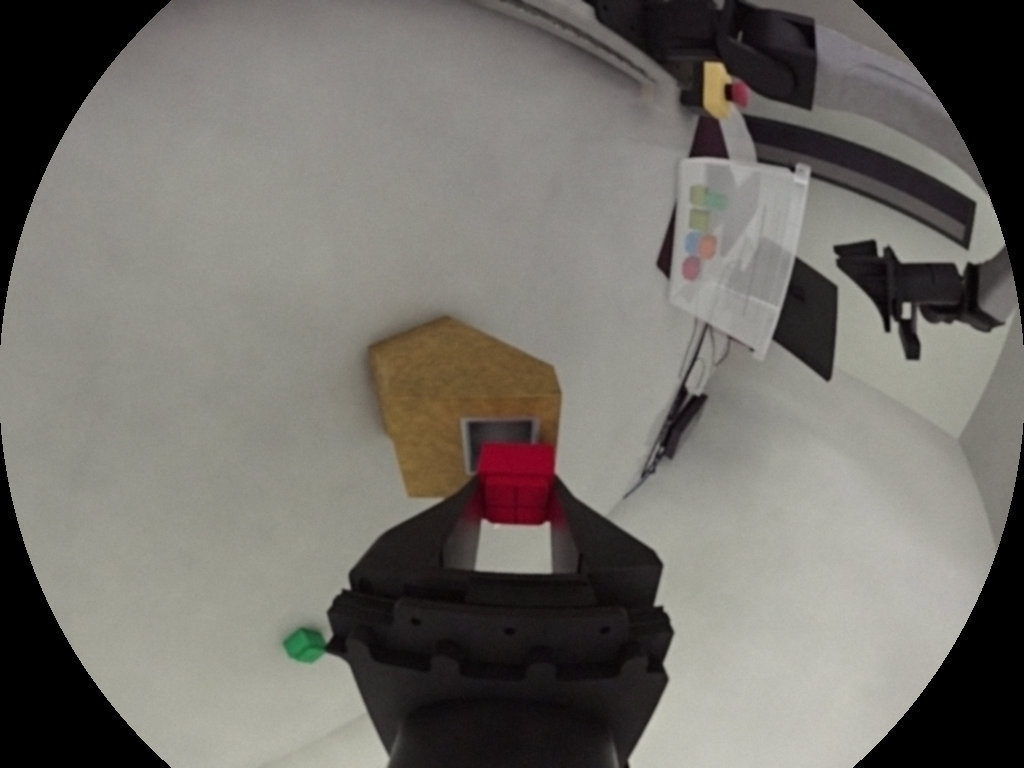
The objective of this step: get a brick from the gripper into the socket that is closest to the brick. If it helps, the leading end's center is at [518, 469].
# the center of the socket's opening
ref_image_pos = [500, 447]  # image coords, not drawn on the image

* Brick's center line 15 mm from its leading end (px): [516, 492]
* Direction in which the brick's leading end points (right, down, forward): [0.06, -0.48, 0.88]
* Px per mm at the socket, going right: 2.1
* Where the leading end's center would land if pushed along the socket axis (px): [517, 456]
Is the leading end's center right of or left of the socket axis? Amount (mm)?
7.9 mm right
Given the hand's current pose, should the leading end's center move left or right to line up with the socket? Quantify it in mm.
7.9 mm left
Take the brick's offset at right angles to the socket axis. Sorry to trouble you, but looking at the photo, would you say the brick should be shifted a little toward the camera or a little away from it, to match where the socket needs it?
toward
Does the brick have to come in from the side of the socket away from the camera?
Yes
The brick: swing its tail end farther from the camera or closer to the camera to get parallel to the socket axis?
Farther
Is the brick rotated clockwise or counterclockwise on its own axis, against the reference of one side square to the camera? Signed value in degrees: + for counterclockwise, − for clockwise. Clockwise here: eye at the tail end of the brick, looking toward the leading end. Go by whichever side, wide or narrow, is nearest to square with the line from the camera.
2
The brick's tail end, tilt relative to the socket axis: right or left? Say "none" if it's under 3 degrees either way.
Left
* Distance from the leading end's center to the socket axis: 10.0 mm
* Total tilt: 6 degrees
